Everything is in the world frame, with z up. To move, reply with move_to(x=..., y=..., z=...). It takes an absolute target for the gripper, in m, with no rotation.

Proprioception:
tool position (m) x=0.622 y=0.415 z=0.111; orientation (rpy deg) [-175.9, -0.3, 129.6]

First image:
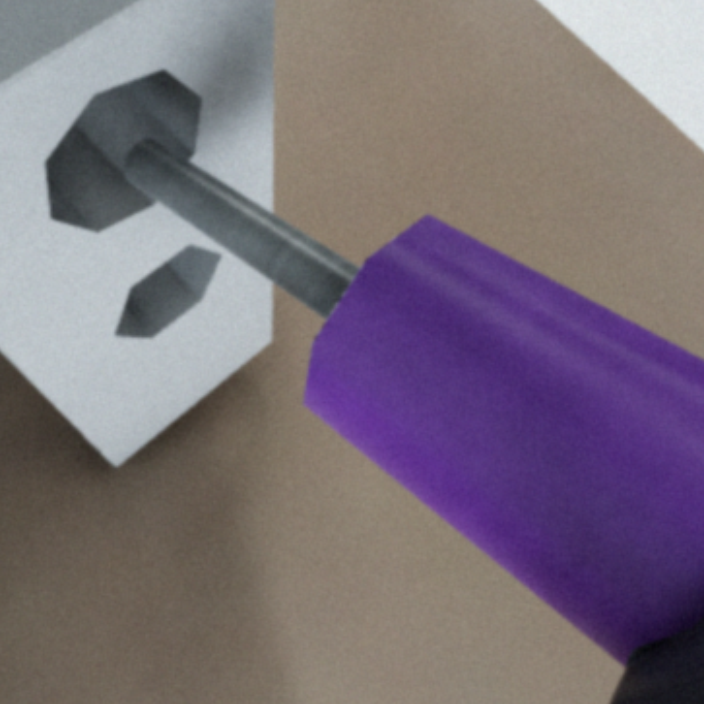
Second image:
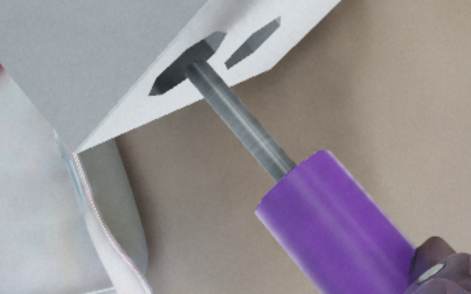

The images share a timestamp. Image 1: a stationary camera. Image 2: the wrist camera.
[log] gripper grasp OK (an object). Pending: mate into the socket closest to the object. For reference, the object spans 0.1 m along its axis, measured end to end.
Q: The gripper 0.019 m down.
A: move_to(x=0.622, y=0.415, z=0.092)

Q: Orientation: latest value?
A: [-175.9, -0.3, 129.6]
